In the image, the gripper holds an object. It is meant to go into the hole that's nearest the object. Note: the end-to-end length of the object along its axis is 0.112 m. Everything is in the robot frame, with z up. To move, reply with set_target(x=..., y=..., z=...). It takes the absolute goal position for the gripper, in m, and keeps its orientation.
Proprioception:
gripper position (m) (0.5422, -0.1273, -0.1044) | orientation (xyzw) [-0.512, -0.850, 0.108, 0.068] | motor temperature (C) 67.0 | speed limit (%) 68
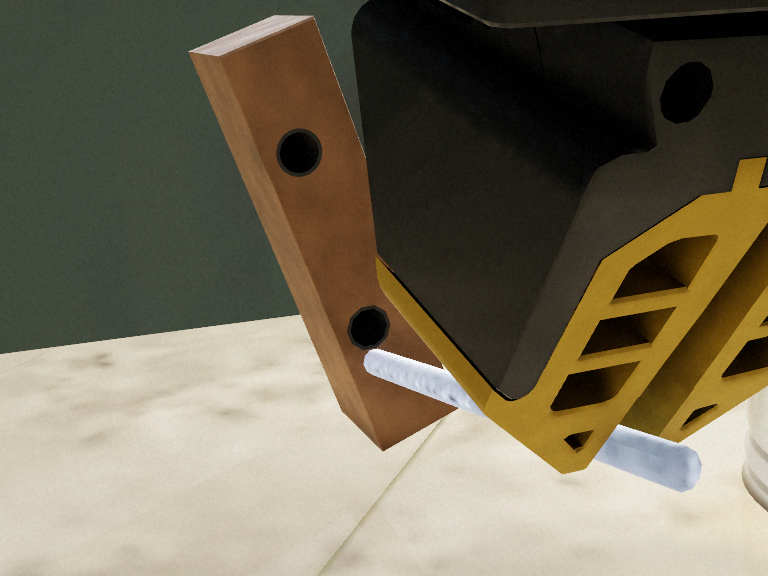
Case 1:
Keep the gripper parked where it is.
set_target(x=0.5422, y=-0.1273, z=-0.1044)
